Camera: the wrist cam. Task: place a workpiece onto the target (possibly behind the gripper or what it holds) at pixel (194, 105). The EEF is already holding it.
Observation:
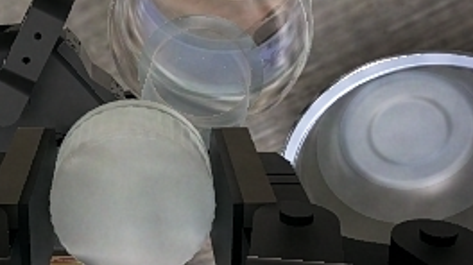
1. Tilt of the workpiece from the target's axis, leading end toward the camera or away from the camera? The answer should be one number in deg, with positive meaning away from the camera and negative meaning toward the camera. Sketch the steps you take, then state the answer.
If it were straight, the workpiece would be seen about 35° from end-on
It's seen about 23° from end-on
Its rear end leans 35 - 23 = 12° toward the camera, so its leading end points away from the camera
Answer: +12
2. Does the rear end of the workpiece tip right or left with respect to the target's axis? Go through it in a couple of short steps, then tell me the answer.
Leading end at (133, 173)
10 mm back along its center line: (132, 195)
If it were straight, that would be at (125, 203)
The difference has a component of 5.1 px right
At about 5.39 px/mm, that's 5.1 / 5.39 = 0.9 mm
Its rear end leans asin(0.9 / 10) = 5° that way, so its leading end points left
Answer: right
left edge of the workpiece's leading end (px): (55, 158)
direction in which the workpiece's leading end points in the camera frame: [-0.01, -0.33, 0.94]
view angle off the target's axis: 29°
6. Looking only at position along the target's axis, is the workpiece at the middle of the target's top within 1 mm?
no
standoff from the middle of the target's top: 33.8 mm
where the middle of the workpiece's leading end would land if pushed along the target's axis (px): (155, 93)
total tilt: 13°
